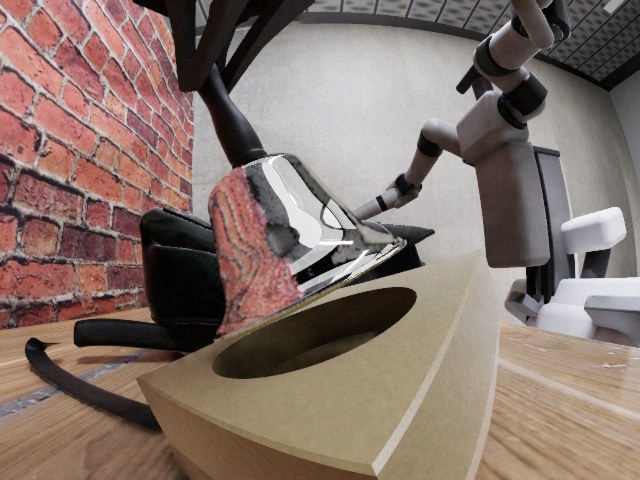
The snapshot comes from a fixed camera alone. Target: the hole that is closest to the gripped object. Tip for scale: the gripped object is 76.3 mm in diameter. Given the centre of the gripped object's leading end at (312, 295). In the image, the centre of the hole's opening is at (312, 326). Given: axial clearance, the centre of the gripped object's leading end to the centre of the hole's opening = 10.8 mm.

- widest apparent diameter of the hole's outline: 217 px
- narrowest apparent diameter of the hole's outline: 55 px
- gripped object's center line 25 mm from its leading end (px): (280, 234)
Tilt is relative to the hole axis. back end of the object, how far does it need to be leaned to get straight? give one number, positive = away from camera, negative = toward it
-4.5°
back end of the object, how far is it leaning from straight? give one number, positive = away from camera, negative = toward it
+4.5°
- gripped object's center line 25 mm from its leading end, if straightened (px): (288, 230)
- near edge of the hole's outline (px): (322, 362)
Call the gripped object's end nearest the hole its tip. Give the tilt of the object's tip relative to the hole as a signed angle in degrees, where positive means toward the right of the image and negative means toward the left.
+7.5°
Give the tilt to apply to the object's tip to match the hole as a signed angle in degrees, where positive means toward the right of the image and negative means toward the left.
-7.5°
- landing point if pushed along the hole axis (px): (322, 322)
